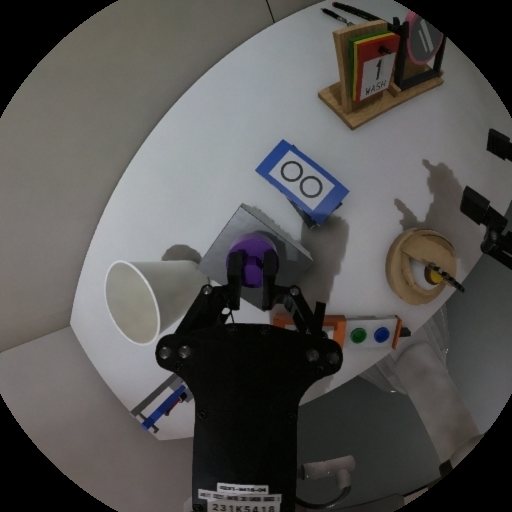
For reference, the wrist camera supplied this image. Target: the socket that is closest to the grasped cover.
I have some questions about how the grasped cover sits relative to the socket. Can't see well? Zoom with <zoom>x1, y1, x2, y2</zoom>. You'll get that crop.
<zoom>180, 130, 350, 300</zoom>
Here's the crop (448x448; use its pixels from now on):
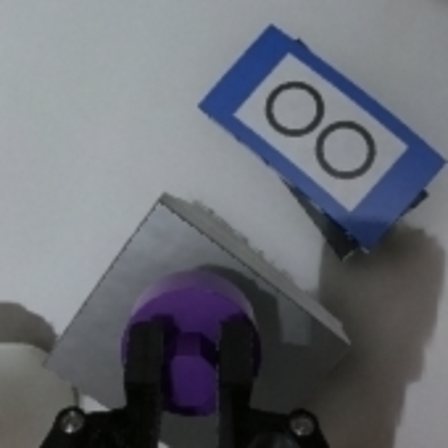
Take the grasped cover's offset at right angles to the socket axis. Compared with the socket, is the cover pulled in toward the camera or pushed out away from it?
Pulled in
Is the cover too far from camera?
No
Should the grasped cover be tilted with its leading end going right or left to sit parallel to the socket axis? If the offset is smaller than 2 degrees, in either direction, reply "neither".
neither
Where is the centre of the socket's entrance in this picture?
(190, 369)
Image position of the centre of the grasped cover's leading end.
(192, 331)
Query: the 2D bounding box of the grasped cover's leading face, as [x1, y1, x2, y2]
[129, 270, 255, 386]
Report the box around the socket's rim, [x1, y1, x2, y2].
[134, 317, 246, 417]
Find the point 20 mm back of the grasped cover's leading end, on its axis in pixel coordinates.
(190, 359)
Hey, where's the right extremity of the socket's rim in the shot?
(246, 373)
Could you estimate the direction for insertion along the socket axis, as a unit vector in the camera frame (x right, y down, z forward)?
[0.02, -0.39, 0.92]
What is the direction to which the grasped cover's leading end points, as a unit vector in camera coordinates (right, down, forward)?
[0.01, -0.38, 0.93]
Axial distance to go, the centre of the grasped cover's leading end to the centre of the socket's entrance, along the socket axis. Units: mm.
26.0 mm
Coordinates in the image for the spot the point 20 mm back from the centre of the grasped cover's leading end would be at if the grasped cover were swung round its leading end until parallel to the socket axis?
(190, 360)
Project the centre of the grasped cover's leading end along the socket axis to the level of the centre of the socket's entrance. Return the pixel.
(194, 302)
